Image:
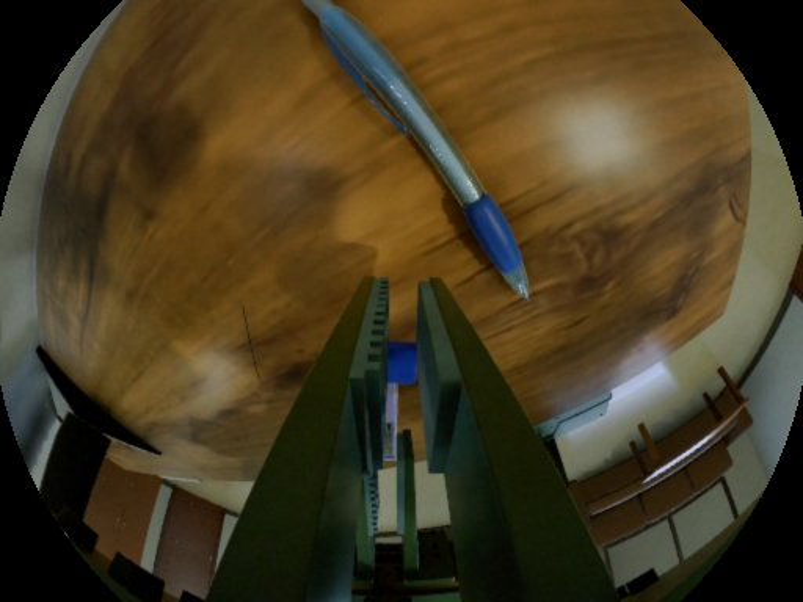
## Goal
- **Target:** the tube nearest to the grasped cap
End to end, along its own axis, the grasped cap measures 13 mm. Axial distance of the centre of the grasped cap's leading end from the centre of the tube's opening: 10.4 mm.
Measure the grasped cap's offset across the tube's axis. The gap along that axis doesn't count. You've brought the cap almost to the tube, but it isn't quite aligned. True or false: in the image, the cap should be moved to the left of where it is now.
True

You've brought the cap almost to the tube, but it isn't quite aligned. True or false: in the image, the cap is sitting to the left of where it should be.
False

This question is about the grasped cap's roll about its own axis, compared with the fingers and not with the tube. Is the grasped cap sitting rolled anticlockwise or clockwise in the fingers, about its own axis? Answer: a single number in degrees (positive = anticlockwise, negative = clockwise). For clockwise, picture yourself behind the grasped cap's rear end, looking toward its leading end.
-2.2

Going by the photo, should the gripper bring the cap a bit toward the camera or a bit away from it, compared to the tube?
A bit away from the camera, 4.4 mm.

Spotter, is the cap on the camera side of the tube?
Yes

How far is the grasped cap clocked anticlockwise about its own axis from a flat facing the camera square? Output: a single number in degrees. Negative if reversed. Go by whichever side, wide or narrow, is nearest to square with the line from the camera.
-1.1

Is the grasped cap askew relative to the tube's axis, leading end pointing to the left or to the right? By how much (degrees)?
left, 0.9 degrees

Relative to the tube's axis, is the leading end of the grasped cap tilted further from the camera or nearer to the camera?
nearer

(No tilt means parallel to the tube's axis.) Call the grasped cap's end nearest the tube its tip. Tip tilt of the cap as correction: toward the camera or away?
As correction, the tip should be tilted 16.5° away from the camera.

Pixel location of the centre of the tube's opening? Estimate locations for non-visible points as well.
(382,387)

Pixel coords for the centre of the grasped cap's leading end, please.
(400,380)

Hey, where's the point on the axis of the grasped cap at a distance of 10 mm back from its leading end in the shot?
(401,353)

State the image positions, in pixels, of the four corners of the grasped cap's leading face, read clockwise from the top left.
(386,376), (415,377), (415,384), (385,383)

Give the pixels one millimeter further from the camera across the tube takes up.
2.3

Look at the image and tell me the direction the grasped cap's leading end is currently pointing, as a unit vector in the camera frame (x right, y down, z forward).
[-0.02, 0.93, 0.36]

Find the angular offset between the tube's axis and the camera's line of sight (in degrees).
34.6 degrees

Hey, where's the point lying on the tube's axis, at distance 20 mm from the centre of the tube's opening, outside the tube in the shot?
(380,349)

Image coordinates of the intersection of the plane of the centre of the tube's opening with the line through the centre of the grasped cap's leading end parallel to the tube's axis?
(400,398)
